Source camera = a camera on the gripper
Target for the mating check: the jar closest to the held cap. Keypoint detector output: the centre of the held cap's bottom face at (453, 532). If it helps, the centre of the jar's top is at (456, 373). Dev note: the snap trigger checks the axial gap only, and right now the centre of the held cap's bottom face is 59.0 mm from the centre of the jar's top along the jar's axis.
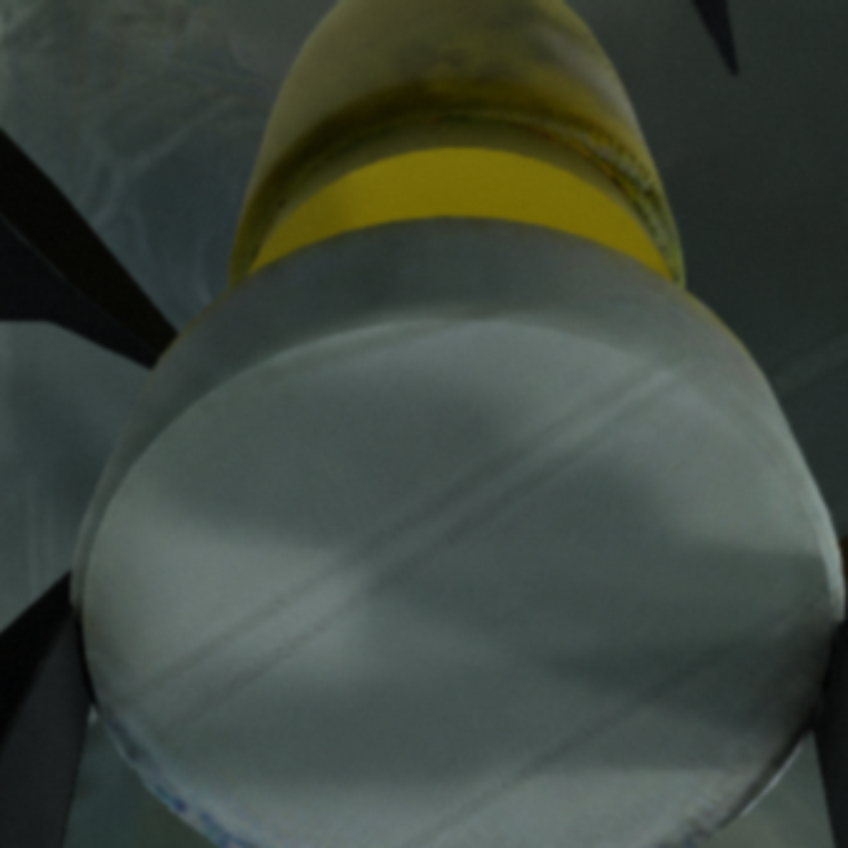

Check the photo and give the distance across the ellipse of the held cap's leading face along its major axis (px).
687 px
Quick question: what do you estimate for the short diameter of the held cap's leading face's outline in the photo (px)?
570 px
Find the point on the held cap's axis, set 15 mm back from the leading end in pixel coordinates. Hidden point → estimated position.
(451, 641)
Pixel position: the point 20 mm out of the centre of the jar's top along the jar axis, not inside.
(457, 450)
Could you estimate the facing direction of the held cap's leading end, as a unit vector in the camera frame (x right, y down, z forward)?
[0.05, -0.56, 0.83]
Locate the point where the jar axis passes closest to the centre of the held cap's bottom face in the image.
(460, 651)
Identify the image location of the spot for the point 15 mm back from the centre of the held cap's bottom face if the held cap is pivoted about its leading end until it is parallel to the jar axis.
(454, 628)
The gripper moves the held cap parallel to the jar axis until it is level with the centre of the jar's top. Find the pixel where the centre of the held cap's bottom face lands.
(450, 277)
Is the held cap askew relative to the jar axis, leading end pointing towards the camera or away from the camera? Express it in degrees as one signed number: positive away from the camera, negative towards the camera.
-5
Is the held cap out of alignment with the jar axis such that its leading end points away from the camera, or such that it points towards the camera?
Towards
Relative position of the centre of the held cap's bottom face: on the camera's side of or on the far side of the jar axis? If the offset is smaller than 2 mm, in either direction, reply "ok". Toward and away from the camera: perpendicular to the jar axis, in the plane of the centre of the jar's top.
Camera's side
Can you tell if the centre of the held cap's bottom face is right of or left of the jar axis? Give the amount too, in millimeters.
Left, 0.5 mm
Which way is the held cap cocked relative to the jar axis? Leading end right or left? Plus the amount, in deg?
Right, 1°
